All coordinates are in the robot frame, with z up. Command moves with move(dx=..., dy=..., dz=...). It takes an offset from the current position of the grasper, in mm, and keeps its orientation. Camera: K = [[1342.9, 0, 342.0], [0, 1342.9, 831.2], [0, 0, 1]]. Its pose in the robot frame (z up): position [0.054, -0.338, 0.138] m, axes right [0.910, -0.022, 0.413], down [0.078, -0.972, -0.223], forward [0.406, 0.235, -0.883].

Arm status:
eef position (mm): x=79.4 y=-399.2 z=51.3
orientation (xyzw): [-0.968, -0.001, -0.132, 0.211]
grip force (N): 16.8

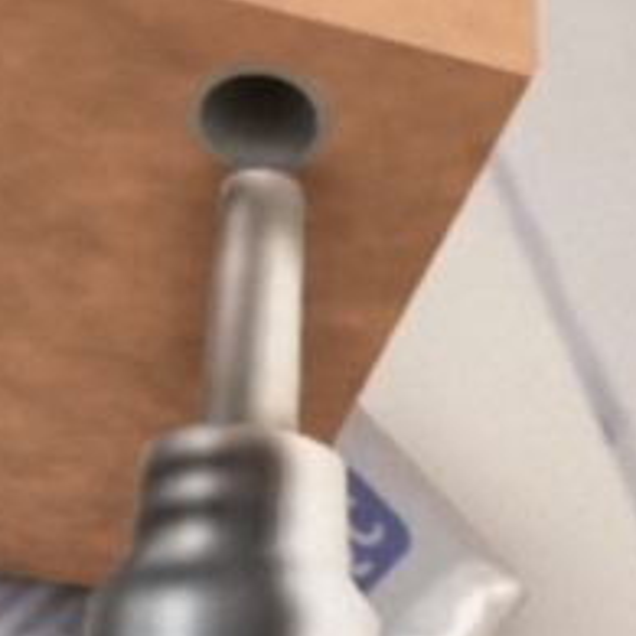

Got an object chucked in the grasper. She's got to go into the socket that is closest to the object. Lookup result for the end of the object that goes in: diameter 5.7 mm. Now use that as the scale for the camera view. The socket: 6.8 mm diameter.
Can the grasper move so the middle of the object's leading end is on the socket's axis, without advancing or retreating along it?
move(dx=-1.9, dy=0.1, dz=4.1)
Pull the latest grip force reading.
16.8 N
